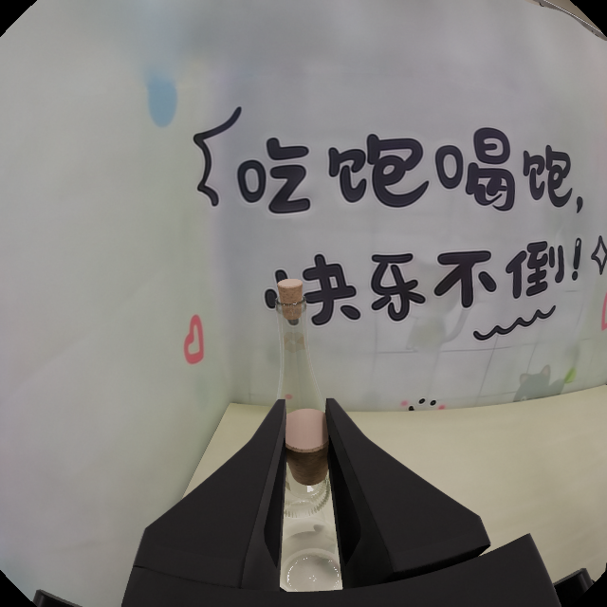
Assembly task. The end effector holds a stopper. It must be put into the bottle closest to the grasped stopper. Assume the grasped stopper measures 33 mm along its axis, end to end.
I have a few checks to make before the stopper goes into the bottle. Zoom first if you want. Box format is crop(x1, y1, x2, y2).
crop(260, 390, 410, 540)
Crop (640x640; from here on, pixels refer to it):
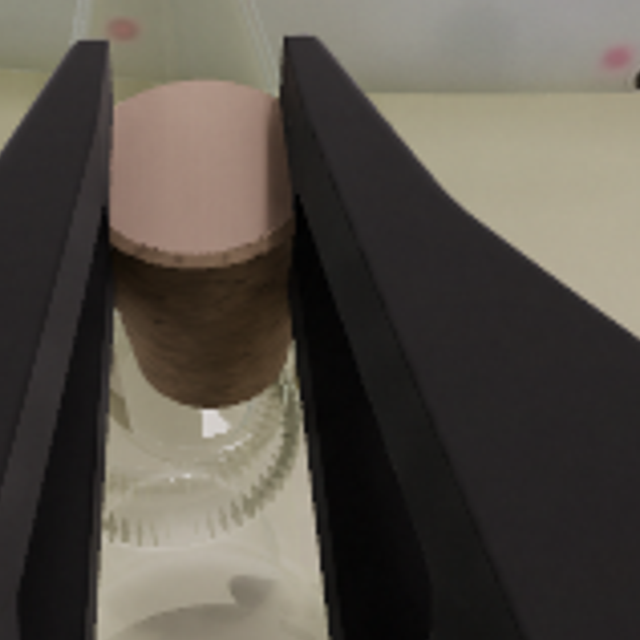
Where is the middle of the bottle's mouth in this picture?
[156, 381]
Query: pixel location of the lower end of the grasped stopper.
[212, 348]
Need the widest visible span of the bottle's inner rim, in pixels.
202
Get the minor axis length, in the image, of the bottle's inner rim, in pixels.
162
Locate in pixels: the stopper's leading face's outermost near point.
[221, 412]
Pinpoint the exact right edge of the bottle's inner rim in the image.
[257, 370]
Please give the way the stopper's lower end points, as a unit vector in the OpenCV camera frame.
[0.05, 0.91, 0.41]
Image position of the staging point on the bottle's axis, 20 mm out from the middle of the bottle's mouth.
[141, 283]
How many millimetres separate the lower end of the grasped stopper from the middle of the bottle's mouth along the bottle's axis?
2.6 mm
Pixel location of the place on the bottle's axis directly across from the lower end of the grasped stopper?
[154, 370]
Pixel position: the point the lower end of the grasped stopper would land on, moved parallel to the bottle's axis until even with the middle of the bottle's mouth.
[213, 360]
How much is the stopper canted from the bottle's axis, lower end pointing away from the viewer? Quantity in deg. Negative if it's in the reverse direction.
1
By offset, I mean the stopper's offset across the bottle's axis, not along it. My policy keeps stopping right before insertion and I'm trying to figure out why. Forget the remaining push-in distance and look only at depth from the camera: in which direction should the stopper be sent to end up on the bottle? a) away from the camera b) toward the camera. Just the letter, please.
b
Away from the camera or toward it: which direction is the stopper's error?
Away from the camera.
